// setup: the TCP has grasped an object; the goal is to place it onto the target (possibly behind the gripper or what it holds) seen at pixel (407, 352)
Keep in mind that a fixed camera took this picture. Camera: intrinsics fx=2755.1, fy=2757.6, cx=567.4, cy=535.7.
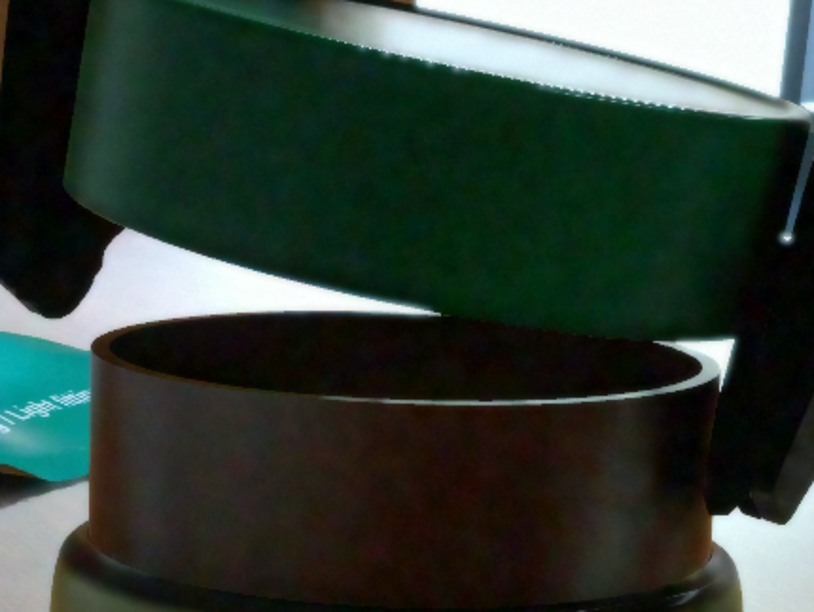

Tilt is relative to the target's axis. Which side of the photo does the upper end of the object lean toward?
The right.
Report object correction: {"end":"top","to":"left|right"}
{"end":"top","to":"left"}
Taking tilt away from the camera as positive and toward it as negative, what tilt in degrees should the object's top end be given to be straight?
+2°
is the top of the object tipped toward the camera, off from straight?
yes
